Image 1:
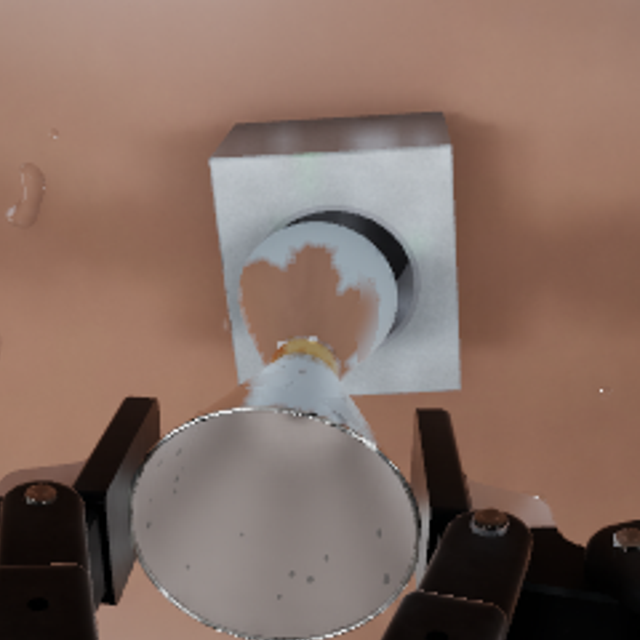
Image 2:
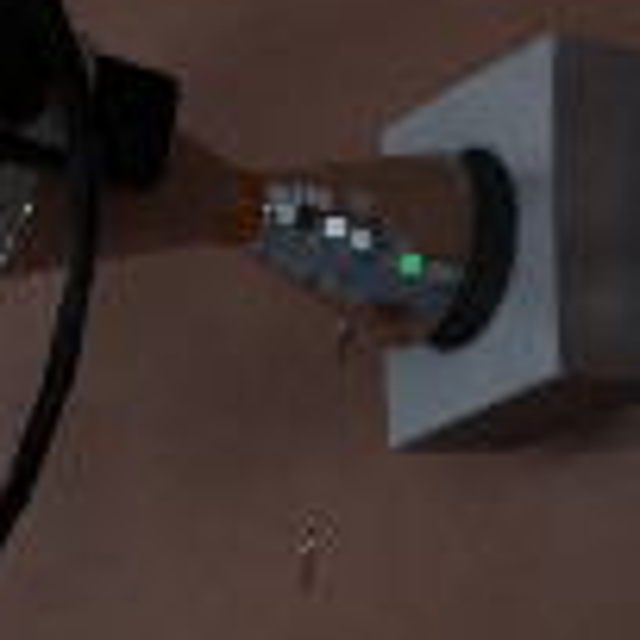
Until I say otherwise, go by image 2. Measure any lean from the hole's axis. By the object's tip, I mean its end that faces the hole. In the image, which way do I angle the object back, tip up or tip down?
Tip up
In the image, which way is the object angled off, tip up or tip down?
Tip down
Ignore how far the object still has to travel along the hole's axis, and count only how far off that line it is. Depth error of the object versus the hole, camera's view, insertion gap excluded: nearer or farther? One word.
farther
